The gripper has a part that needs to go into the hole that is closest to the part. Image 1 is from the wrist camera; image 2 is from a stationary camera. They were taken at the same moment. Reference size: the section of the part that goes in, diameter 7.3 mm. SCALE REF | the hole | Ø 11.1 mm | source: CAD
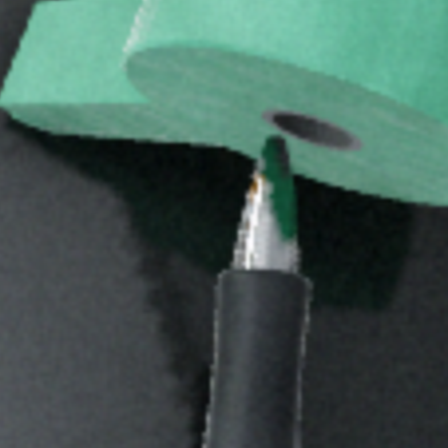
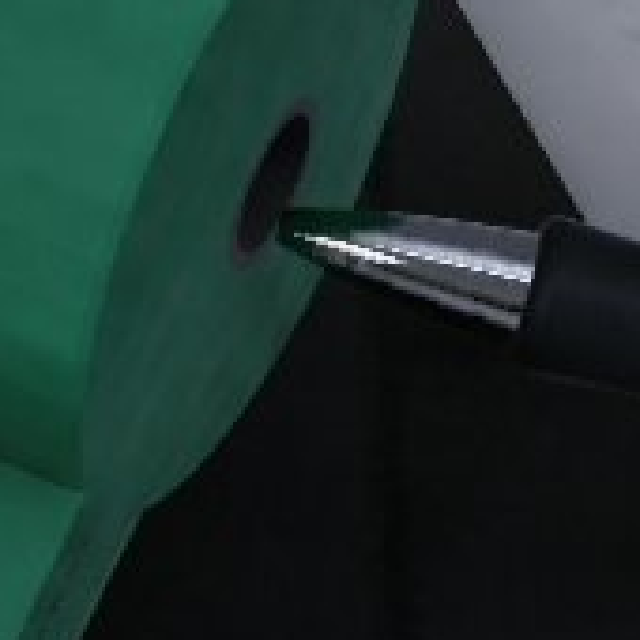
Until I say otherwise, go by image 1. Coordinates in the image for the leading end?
(276, 138)

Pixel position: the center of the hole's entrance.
(312, 130)

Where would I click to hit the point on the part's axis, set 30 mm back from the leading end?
(257, 373)

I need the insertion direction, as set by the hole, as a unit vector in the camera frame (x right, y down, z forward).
[0.31, -0.89, 0.33]

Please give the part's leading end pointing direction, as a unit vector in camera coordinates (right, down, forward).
[0.09, -0.93, 0.36]

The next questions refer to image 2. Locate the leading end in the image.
(279, 225)

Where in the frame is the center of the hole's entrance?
(274, 184)

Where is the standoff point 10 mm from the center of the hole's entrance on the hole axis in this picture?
(400, 237)

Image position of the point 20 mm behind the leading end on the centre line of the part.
(552, 297)

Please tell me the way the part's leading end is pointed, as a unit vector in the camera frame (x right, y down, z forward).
[-0.95, -0.25, -0.18]

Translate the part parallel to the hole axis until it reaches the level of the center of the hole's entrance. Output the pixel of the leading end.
(248, 212)

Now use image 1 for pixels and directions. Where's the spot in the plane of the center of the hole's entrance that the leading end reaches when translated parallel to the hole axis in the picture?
(282, 121)

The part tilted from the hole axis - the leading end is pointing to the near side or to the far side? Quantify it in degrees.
far side, 1.3 degrees

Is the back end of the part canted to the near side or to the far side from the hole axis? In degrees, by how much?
near side, 1.3 degrees

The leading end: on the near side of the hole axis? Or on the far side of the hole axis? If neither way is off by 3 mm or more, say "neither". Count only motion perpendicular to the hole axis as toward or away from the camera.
neither

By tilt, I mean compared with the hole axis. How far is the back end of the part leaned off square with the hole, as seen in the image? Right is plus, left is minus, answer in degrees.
13.1°

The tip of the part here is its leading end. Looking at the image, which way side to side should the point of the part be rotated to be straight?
Right
